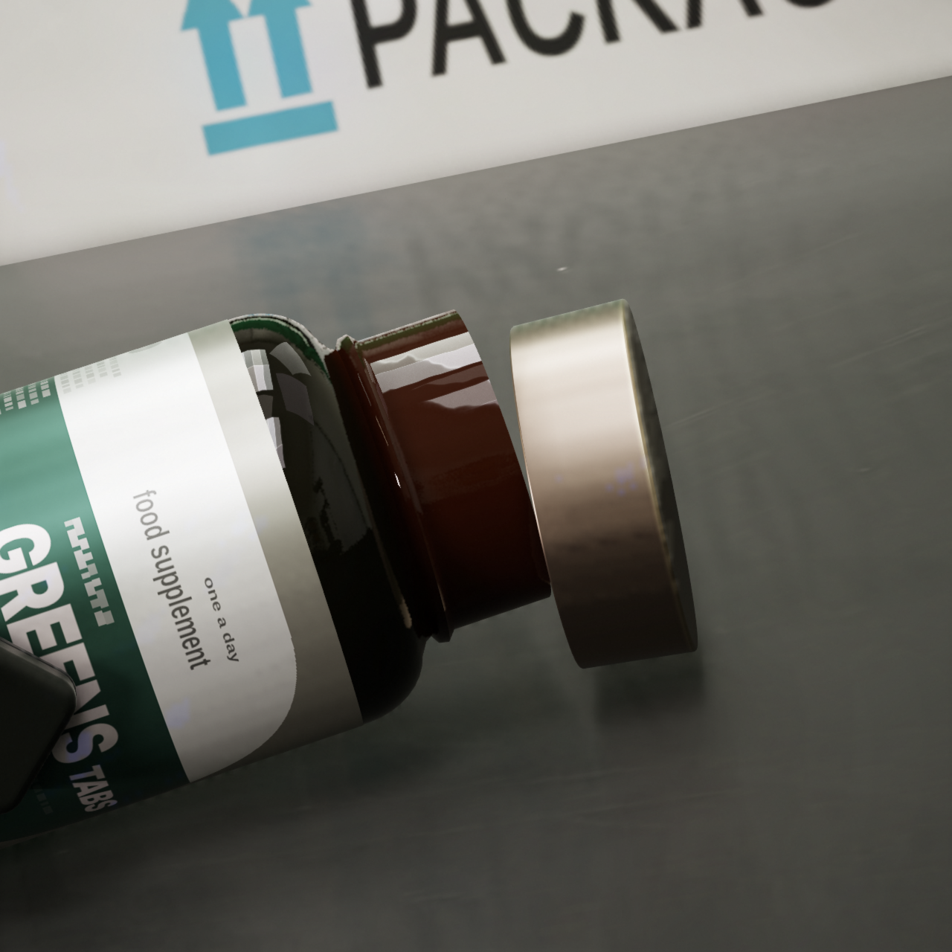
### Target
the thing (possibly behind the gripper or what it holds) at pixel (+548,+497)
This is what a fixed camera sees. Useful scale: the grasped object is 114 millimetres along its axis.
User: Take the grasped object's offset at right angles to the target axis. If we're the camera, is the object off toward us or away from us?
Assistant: toward us
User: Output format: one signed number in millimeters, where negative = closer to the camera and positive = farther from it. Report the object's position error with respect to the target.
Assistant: -3
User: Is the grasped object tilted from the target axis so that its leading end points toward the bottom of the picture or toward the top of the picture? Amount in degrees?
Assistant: 7° up
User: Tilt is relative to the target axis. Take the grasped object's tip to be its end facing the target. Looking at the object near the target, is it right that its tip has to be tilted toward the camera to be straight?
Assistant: Yes
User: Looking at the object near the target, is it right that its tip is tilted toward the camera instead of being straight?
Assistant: No
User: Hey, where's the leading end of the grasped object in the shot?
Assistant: [500, 453]
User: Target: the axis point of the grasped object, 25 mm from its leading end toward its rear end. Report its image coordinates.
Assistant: [342, 506]
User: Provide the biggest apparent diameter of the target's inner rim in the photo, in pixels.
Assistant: 343
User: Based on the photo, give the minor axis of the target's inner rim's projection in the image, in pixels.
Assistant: 30
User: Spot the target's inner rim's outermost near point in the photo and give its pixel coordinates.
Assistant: [533, 501]
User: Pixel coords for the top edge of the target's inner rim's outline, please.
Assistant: [514, 328]
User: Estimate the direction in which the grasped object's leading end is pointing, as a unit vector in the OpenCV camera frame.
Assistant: [0.94, -0.32, 0.08]
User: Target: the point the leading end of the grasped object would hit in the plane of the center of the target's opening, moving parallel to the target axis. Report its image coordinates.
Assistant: [536, 446]
